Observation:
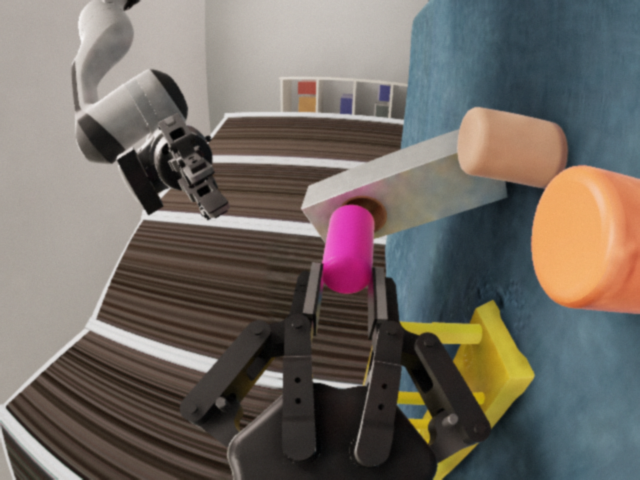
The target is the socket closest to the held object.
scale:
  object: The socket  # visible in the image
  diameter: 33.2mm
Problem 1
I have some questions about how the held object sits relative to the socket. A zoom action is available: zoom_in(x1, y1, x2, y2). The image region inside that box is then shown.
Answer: zoom_in(250, 140, 420, 310)
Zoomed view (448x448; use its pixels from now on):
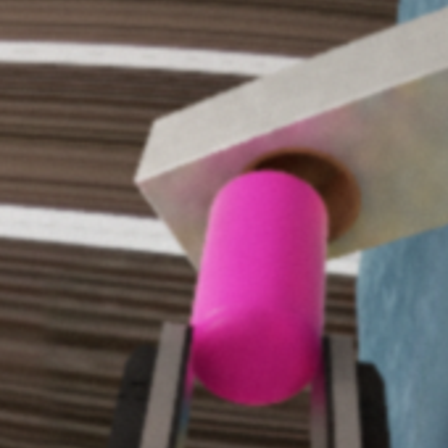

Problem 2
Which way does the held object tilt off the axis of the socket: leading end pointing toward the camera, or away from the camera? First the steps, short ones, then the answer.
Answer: Leading end at (268, 220)
50 mm back along its center line: (258, 350)
If it were straight, that would be at (254, 361)
The difference has a component of 10.3 px toward the camera
At about 2.97 px/mm, that's 10.3 / 2.97 = 3.5 mm
Its back end leans asin(3.5 / 50) = 4° that way, so its leading end points away from the camera
Answer: away

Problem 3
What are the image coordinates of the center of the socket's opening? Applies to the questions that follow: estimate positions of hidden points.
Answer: (296, 201)

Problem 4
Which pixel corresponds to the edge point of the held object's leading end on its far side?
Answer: (265, 266)

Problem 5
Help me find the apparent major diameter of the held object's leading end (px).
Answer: 117

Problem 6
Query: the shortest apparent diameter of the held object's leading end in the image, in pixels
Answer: 96

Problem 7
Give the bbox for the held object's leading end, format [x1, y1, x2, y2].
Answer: [210, 170, 327, 266]

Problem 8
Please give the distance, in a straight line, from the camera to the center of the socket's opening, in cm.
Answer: 21.4 cm

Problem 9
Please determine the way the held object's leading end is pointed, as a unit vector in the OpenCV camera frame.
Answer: [0.13, -0.61, 0.78]

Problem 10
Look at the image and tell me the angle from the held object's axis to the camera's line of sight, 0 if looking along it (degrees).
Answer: 35

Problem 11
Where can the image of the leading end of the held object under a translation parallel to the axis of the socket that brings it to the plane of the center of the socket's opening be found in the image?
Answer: (271, 195)

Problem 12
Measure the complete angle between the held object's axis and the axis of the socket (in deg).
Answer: 4
